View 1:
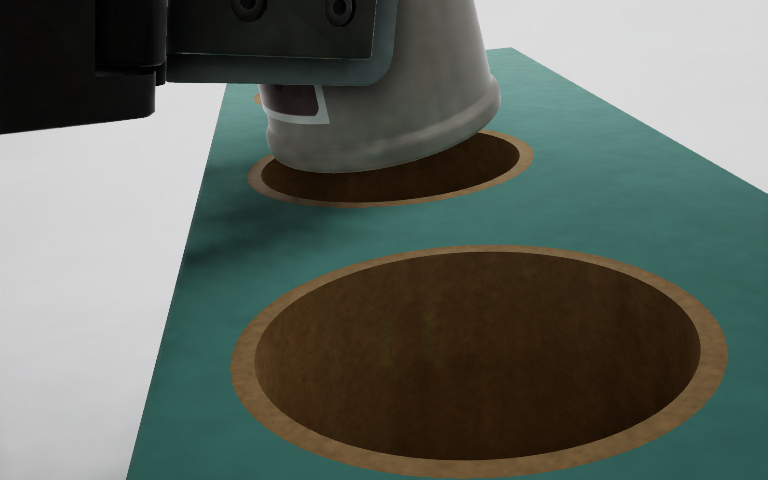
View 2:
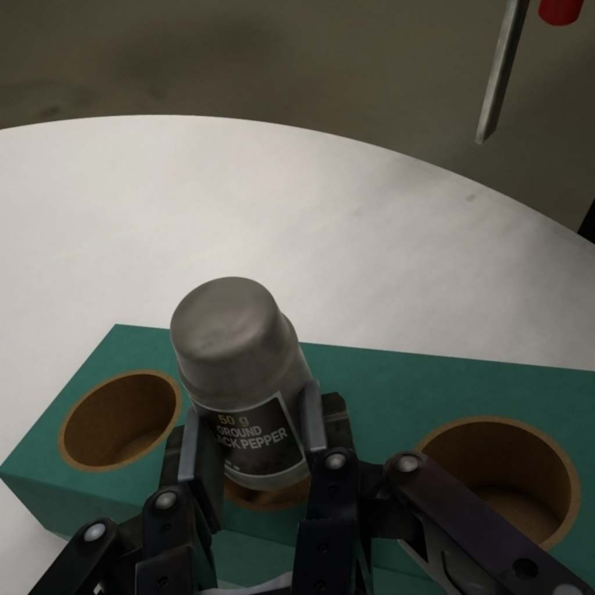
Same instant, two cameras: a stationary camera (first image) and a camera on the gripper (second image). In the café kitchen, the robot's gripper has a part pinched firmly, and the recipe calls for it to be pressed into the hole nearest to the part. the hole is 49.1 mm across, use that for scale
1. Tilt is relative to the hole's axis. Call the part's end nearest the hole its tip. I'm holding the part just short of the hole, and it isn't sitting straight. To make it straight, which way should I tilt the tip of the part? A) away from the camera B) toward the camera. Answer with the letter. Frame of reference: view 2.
B
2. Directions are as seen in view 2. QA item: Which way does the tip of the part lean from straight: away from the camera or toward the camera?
The tip leans 9° away from the camera.
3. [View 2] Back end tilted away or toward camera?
toward
